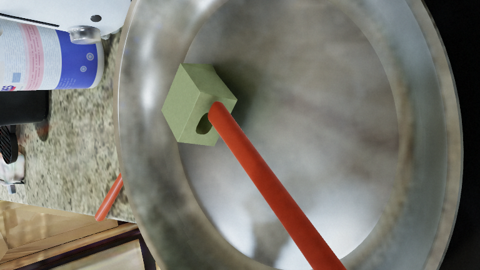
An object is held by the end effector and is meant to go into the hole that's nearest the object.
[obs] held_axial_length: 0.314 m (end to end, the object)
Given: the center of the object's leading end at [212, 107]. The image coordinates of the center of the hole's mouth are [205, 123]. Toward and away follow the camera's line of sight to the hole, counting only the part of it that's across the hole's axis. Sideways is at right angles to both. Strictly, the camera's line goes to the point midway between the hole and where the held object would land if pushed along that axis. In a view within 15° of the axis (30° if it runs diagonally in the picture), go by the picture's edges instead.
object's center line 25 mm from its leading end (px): [226, 126]
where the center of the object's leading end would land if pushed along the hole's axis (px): [210, 104]
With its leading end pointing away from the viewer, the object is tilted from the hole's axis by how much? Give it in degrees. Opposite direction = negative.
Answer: 1
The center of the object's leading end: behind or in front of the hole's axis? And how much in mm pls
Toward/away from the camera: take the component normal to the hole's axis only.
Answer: 14 mm in front
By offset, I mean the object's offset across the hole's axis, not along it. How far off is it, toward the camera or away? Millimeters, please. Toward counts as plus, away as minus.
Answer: +14 mm
